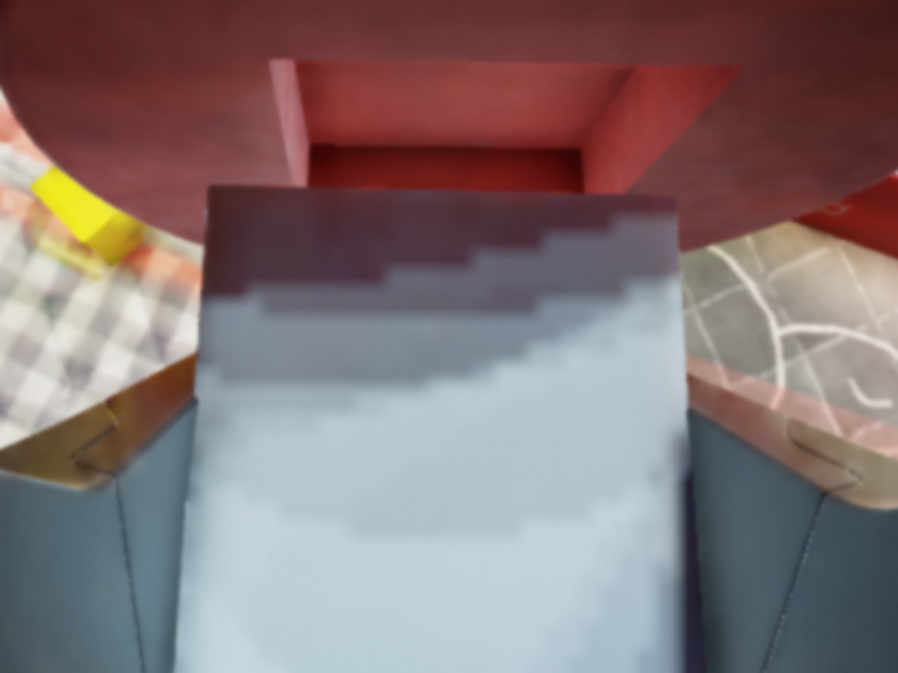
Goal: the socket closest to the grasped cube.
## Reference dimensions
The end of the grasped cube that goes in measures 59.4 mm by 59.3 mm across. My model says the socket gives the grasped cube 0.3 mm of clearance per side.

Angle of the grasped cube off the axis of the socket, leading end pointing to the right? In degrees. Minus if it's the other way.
+1.0
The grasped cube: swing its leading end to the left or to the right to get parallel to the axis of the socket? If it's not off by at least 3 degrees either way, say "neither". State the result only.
neither
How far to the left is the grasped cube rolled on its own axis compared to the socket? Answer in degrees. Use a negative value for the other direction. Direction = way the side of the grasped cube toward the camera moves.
-0.1
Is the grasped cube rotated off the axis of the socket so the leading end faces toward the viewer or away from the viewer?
toward
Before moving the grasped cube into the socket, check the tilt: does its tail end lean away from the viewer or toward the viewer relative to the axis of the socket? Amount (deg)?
5.8 degrees away
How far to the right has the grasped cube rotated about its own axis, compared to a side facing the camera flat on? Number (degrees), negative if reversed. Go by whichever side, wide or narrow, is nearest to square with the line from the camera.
+4.8
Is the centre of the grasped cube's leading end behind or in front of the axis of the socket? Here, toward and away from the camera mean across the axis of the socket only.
behind
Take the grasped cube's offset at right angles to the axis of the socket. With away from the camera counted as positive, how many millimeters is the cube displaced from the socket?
2.8 mm
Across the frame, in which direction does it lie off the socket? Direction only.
left
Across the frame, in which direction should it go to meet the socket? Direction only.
right
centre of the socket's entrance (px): (467, 168)
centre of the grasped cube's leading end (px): (418, 242)
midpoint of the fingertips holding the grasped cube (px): (407, 365)
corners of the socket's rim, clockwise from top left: (264, 59), (749, 64), (587, 232), (304, 227)
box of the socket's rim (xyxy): [264, 59, 749, 232]
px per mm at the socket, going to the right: 6.0
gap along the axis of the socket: 12.2 mm
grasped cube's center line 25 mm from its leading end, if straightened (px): (419, 391)
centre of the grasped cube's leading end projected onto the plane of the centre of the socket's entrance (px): (418, 177)
